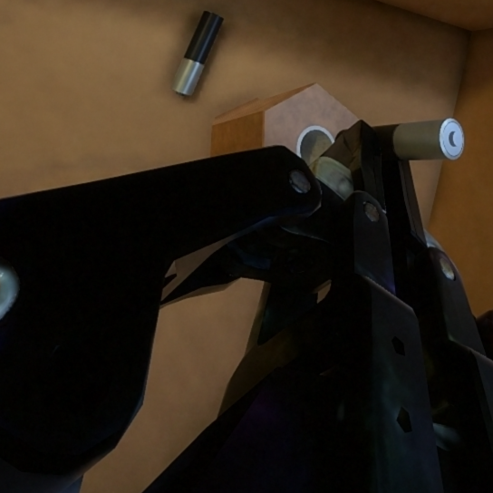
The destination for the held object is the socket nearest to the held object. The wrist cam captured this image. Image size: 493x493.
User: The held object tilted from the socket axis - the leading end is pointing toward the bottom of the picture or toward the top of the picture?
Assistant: Up

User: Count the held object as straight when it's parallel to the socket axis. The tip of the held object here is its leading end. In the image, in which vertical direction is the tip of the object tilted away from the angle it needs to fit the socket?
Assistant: Up

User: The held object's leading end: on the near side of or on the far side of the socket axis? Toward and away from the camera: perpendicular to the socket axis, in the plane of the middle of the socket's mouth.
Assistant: Near side

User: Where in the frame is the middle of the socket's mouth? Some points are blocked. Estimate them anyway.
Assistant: (317,150)

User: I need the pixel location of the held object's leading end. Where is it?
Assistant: (345,145)

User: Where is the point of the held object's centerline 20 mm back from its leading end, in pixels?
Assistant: (389,143)

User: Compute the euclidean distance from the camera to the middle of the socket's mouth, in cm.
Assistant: 16.7 cm

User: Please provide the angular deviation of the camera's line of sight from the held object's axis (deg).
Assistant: 41

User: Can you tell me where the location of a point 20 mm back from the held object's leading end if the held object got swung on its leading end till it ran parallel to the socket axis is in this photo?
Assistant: (388,139)

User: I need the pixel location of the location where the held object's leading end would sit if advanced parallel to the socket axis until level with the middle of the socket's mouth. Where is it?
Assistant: (304,151)

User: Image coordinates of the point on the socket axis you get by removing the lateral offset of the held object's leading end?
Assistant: (358,145)
